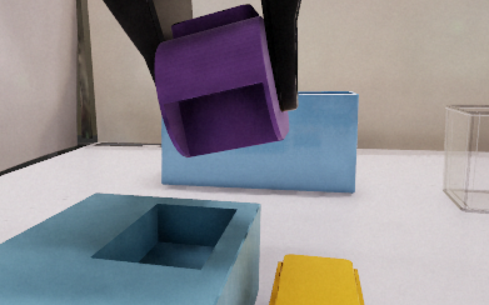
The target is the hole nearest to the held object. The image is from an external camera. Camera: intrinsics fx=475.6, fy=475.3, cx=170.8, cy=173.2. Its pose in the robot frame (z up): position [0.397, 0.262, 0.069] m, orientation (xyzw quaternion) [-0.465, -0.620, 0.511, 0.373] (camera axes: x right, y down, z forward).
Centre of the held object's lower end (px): (240, 143)
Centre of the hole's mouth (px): (174, 229)
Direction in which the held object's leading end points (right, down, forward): [0.21, 0.97, 0.12]
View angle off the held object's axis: 85°
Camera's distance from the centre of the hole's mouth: 17.7 cm
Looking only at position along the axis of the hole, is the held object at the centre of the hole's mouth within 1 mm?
No
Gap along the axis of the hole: 32.4 mm
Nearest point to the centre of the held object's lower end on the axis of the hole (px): (173, 143)
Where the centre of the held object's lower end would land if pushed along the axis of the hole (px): (239, 232)
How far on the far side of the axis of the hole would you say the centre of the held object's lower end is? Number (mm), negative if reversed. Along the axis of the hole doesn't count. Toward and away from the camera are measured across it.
-2.0
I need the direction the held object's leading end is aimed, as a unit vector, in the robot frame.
[0.02, 0.21, -0.98]
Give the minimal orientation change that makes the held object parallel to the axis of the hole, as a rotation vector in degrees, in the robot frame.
[-12, 1, 0]
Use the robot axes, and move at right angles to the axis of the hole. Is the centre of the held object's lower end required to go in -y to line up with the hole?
Yes
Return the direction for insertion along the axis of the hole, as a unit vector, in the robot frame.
[0.00, 0.00, -1.00]
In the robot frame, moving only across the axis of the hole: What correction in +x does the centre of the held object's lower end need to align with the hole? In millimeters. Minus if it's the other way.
3.3
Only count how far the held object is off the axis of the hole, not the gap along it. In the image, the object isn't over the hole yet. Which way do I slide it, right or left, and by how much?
Left, 23.6 mm
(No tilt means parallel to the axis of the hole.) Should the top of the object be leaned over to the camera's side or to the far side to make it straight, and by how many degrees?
To the camera's side, 4 degrees.
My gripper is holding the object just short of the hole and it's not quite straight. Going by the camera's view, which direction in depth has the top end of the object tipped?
Away from the camera
